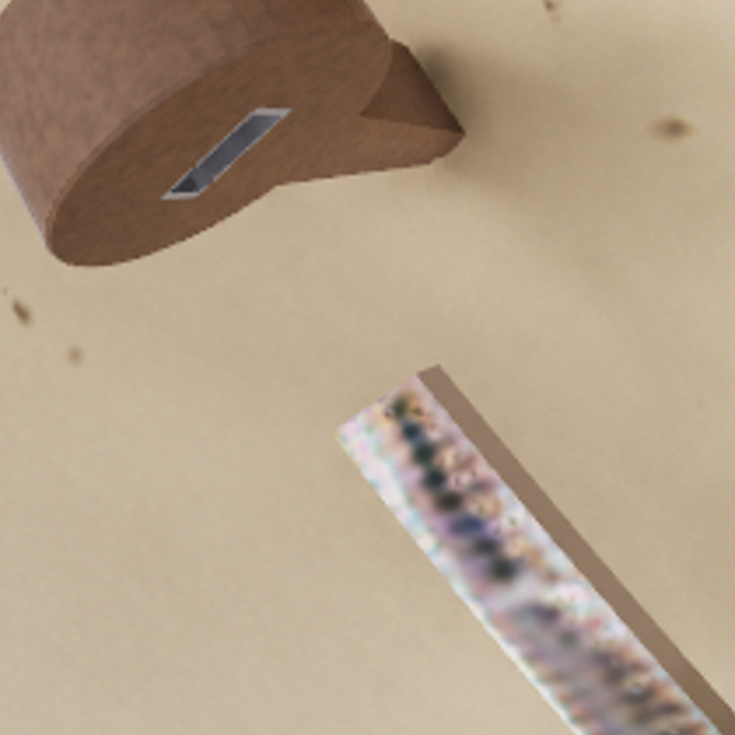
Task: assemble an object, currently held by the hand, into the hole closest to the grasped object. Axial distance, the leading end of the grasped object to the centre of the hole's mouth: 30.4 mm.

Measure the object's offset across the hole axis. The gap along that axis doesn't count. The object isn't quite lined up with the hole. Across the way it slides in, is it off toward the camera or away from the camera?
toward

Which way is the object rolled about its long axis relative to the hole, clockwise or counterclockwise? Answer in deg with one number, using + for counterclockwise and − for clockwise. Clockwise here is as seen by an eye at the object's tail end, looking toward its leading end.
6

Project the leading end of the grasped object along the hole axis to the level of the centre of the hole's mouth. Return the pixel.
(219, 140)

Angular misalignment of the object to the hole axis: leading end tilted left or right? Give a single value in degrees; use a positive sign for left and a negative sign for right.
4

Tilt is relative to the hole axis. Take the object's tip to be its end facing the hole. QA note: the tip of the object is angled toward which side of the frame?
Left

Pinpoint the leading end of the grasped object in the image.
(379, 392)

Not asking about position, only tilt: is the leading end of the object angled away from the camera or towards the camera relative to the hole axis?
Away

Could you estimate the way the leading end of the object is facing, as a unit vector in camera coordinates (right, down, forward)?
[-0.63, -0.77, 0.09]

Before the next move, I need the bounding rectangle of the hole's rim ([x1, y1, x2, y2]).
[168, 113, 283, 193]
